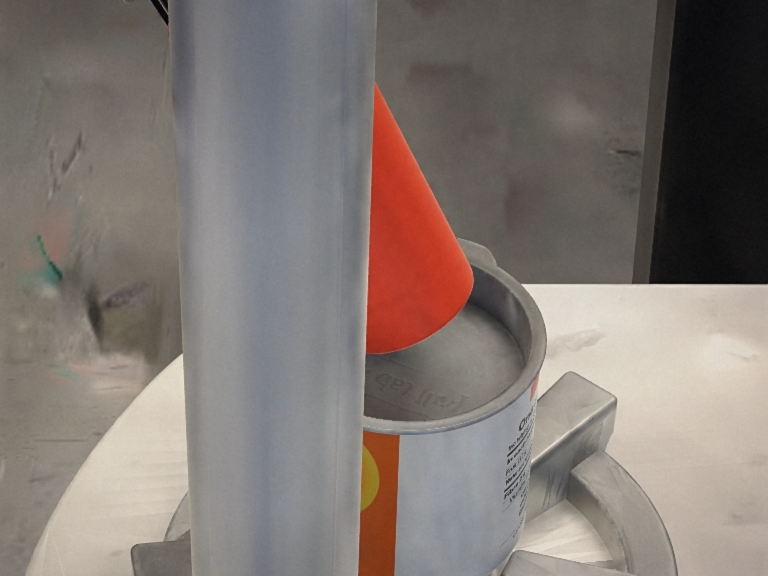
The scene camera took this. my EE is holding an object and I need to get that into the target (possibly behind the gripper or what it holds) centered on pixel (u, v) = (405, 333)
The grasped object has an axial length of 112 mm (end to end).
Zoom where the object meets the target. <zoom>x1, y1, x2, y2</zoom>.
<zoom>220, 70, 670, 520</zoom>
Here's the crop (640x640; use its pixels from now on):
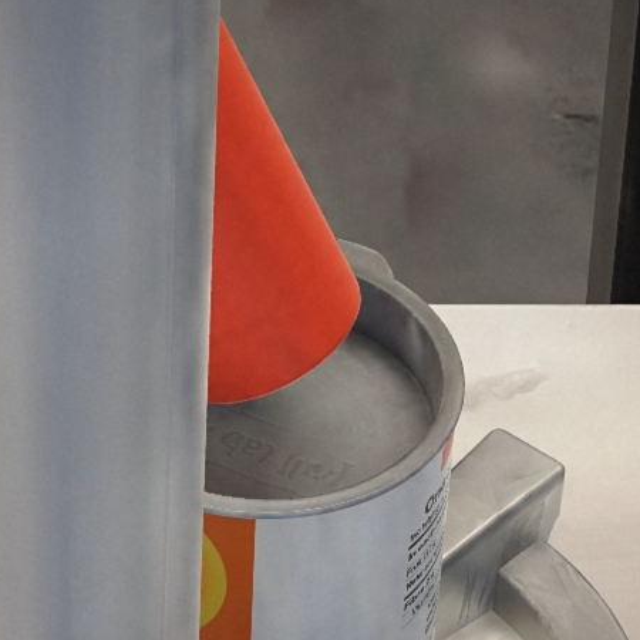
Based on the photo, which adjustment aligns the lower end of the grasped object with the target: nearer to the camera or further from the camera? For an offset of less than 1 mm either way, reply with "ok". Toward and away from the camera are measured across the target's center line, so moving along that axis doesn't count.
ok
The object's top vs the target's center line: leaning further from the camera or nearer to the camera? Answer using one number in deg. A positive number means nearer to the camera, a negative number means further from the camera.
-5
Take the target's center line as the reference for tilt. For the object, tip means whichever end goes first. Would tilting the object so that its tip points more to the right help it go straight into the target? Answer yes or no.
no
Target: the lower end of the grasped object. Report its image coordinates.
(266, 337)
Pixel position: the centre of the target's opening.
(263, 374)
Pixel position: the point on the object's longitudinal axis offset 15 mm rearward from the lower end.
(228, 266)
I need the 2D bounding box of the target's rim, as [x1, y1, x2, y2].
[84, 260, 442, 498]
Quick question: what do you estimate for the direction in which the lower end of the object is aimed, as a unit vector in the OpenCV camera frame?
[0.42, 0.75, 0.51]
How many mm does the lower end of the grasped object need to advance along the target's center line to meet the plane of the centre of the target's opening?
8.5 mm
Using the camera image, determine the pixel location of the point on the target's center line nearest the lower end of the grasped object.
(264, 334)
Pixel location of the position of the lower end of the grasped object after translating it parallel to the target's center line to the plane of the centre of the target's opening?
(265, 376)
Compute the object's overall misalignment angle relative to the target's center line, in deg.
26 deg
